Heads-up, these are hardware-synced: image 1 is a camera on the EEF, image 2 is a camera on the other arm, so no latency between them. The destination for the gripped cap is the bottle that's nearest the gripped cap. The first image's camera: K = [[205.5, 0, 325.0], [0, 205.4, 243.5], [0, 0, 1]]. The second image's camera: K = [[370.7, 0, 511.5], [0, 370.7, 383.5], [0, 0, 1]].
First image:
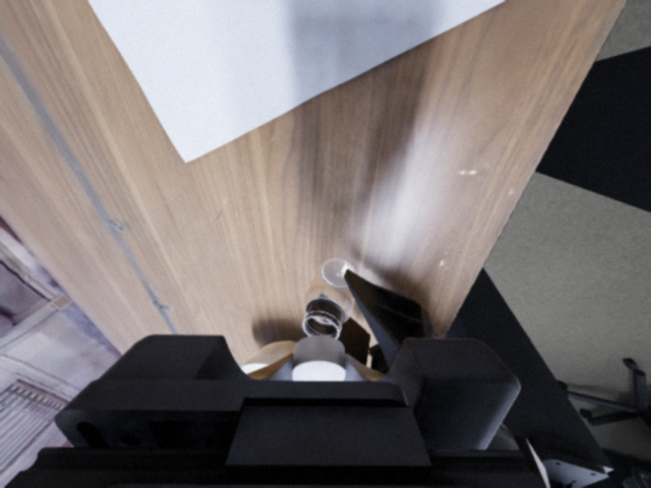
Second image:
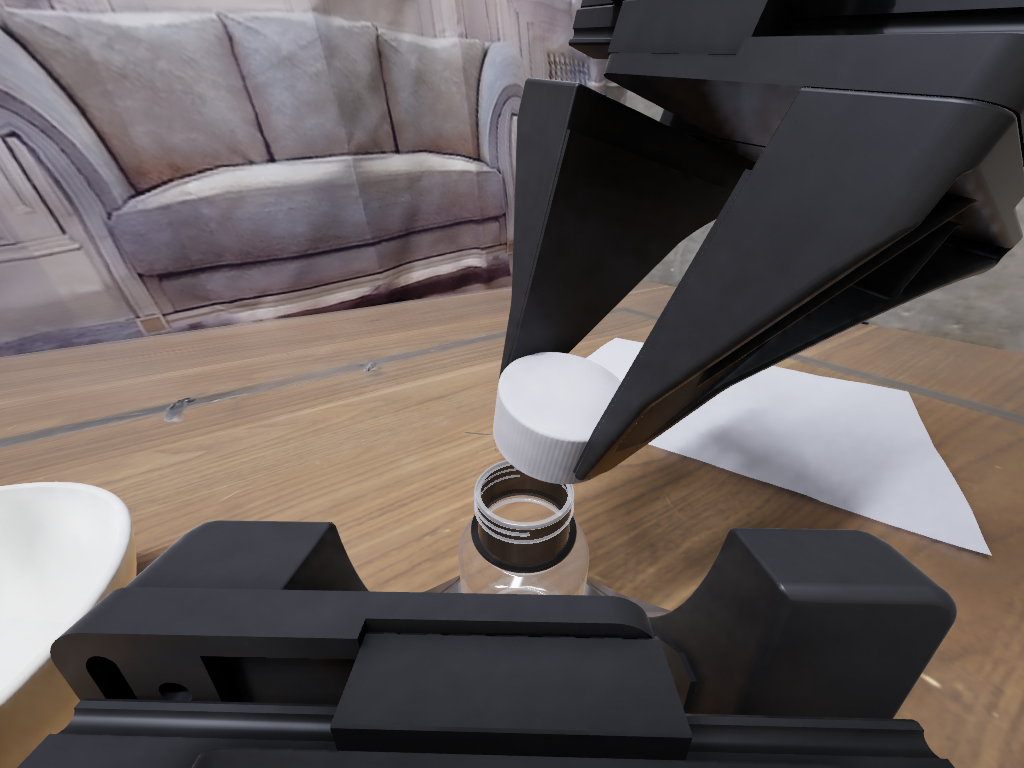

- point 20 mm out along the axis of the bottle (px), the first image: (313, 352)
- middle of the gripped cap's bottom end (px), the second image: (553, 436)
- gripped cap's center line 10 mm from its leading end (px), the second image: (559, 413)
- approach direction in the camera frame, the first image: [0.25, -0.50, 0.83]

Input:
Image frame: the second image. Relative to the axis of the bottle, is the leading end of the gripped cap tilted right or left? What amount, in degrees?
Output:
8.0 degrees left

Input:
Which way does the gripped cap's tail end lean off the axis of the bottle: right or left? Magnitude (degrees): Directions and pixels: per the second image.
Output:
8.0 degrees right
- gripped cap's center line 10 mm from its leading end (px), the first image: (320, 363)
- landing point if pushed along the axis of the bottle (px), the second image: (551, 489)
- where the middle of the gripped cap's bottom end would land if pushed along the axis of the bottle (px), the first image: (327, 326)
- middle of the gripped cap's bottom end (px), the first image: (320, 349)
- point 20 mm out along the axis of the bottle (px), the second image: (524, 436)

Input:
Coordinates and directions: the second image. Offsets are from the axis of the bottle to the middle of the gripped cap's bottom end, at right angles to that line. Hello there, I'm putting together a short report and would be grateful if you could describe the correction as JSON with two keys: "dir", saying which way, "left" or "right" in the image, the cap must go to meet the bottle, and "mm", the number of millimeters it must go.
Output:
{"dir": "left", "mm": 9}

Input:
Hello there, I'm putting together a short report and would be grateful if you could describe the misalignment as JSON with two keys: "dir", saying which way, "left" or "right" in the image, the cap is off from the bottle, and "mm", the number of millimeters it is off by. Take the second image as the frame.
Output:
{"dir": "right", "mm": 9}

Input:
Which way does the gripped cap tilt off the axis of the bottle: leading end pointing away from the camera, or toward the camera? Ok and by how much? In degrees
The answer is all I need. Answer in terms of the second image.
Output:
12.5 degrees away
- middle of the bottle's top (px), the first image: (320, 330)
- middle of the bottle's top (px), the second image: (524, 487)

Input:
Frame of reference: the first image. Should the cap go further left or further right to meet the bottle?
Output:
left

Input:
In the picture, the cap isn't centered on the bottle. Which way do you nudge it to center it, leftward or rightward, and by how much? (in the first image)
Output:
Leftward, 4 mm
